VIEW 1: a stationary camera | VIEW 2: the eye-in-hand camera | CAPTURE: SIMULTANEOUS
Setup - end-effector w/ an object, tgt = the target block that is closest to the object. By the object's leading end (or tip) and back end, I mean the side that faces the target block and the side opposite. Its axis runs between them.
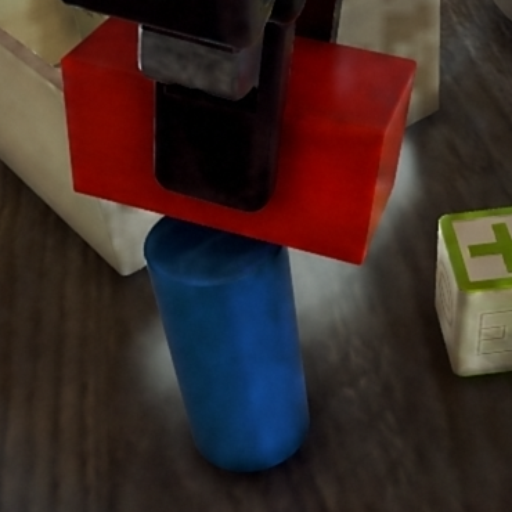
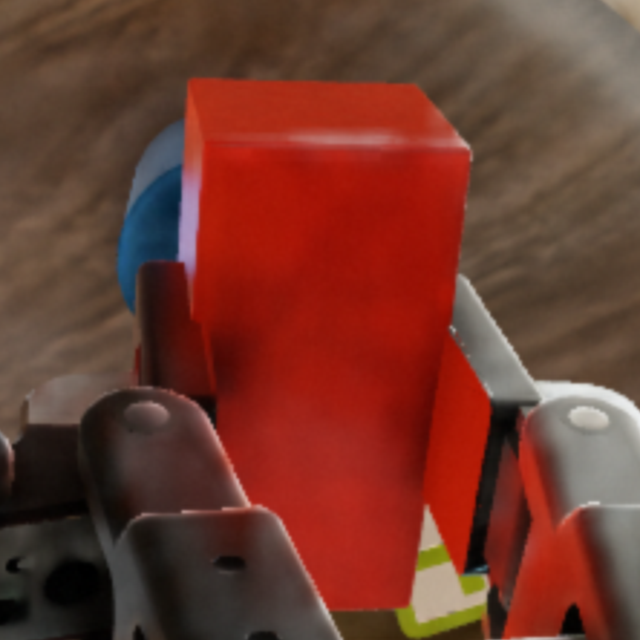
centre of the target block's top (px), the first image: (214, 237)
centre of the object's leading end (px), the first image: (237, 189)
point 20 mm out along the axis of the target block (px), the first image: (198, 156)
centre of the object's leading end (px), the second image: (286, 298)
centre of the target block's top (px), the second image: (223, 261)
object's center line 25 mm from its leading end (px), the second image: (315, 382)
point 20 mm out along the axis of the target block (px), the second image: (228, 296)
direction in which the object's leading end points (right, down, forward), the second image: [-0.07, -0.20, 0.98]
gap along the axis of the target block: 7 mm
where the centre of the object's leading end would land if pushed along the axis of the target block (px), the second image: (282, 286)
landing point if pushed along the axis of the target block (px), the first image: (241, 215)

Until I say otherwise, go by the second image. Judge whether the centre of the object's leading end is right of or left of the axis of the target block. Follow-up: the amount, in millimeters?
right, 8 mm

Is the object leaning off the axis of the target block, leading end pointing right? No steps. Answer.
no

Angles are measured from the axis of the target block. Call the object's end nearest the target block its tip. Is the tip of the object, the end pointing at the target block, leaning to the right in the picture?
No

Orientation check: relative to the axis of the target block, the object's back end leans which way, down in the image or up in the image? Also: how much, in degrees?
down, 9°

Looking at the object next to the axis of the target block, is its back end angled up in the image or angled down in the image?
down

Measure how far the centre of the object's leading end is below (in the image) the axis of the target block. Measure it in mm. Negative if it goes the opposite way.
4

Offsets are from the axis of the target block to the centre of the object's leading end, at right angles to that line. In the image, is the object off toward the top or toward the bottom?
Bottom

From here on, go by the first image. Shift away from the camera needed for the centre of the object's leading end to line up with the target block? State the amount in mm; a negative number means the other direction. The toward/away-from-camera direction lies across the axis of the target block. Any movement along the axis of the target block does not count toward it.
-6

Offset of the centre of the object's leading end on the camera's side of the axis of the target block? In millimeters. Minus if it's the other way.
-6
